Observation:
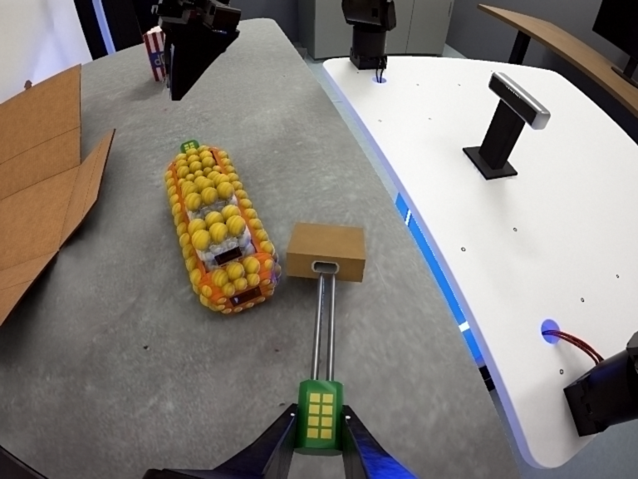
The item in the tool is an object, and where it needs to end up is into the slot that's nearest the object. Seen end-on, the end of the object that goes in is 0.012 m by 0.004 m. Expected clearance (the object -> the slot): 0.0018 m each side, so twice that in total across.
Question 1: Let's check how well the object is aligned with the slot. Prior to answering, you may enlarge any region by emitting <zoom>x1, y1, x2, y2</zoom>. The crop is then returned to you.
<zoom>280, 220, 380, 320</zoom>
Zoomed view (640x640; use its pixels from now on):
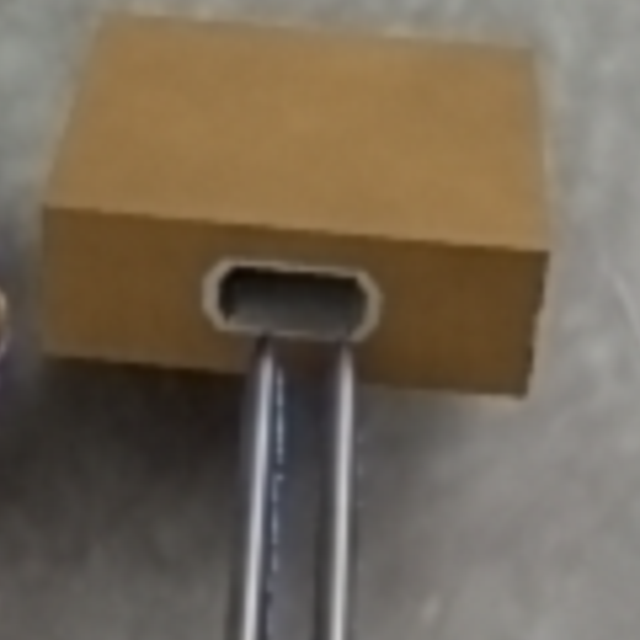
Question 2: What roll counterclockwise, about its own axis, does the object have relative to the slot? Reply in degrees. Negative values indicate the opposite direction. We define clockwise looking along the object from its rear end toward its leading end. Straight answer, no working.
1
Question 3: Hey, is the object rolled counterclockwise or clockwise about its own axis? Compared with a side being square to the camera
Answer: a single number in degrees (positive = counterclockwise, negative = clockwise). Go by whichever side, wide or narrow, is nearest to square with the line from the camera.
-1
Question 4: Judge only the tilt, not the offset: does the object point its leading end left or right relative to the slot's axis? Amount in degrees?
left, 3 degrees
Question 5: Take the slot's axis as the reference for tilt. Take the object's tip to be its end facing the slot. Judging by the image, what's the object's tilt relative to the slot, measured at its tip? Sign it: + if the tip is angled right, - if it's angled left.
-3°
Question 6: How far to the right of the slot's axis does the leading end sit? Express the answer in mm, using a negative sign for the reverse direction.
1.8
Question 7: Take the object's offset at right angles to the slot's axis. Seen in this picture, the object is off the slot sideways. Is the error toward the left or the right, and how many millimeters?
Toward the right, 1.8 mm
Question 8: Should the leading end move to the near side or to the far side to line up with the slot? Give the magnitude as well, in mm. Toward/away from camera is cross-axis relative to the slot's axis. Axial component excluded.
near side, 3.8 mm
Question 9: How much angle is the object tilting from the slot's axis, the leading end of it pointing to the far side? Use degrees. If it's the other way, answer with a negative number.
-10
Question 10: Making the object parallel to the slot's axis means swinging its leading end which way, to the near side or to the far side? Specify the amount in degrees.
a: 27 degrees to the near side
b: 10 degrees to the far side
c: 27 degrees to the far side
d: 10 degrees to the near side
b
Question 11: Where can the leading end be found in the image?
(304, 339)
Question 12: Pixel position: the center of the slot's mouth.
(291, 301)
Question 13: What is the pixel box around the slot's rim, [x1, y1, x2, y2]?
[217, 266, 366, 335]
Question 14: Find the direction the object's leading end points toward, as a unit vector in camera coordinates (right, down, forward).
[0.05, -0.63, 0.78]
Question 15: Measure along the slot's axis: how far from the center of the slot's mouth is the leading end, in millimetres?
1.3 mm
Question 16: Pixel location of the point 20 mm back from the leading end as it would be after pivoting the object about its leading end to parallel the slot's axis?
(292, 456)
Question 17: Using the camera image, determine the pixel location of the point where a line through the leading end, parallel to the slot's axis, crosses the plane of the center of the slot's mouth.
(305, 332)
